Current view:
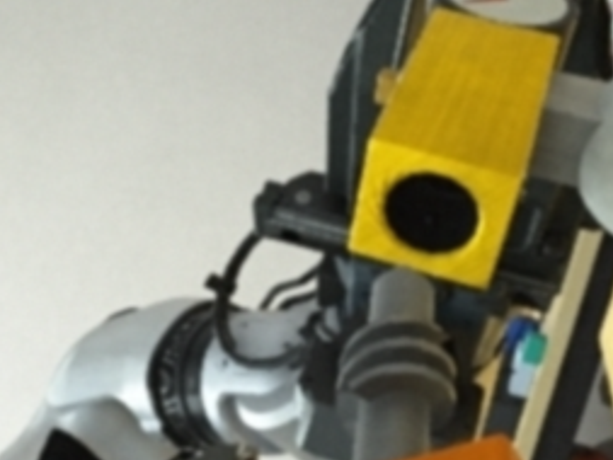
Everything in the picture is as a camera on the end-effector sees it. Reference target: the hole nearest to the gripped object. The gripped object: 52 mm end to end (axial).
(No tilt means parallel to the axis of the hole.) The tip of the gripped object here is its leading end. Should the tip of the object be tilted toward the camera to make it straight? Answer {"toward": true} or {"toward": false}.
{"toward": true}
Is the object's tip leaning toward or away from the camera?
It's leaning away from the camera.
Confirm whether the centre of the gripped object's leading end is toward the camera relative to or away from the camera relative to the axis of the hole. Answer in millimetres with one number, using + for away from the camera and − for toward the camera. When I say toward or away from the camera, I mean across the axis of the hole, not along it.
-2.4
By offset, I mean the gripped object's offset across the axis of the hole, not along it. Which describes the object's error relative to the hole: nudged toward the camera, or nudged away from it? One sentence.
It's nudged toward the camera.
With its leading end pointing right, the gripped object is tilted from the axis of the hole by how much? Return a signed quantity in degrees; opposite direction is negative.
-8
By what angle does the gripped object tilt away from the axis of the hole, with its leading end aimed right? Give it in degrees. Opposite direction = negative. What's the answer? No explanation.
-8
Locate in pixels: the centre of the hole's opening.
(429, 216)
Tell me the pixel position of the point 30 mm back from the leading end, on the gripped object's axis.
(391, 449)
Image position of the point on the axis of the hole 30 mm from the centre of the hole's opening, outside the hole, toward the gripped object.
(377, 367)
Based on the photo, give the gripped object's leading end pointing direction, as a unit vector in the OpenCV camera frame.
[0.16, -0.59, 0.79]
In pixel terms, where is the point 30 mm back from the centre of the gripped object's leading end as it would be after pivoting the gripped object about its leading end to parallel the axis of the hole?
(339, 456)
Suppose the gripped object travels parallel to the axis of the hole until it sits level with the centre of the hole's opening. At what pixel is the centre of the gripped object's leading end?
(429, 200)
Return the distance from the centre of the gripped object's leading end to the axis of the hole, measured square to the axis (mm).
2.5 mm
